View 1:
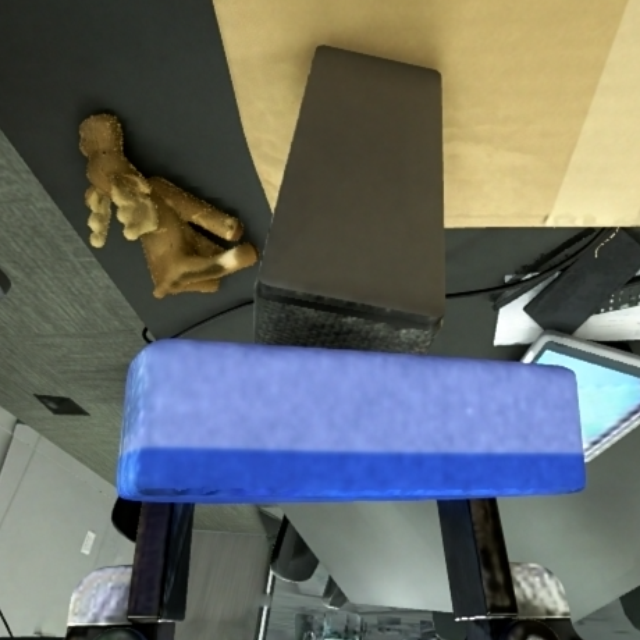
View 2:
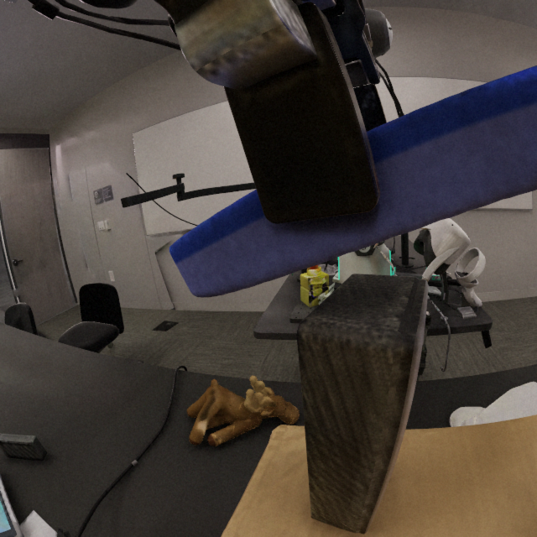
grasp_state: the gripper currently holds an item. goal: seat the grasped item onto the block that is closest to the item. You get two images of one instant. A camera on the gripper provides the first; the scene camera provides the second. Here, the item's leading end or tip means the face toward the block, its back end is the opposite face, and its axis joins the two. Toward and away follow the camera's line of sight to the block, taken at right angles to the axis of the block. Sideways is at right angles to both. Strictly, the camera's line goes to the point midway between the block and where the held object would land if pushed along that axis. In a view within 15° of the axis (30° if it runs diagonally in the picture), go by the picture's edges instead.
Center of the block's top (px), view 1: [341, 341]
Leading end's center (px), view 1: [323, 418]
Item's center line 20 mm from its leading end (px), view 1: [323, 499]
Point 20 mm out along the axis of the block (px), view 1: [333, 403]
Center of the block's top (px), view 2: [375, 295]
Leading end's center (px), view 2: [372, 215]
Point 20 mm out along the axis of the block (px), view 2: [373, 231]
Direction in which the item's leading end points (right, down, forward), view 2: [0.45, 0.87, 0.19]
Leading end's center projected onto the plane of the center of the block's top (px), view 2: [375, 292]
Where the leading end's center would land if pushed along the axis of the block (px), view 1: [334, 341]
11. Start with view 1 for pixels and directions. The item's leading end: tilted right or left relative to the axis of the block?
Left
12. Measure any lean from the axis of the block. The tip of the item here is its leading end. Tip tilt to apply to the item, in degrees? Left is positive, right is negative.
-7°
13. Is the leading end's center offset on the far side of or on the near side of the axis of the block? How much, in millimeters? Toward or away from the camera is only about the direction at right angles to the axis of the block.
Far side, 0.4 mm
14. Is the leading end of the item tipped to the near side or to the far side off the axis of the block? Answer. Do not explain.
Near side
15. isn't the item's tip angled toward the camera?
yes
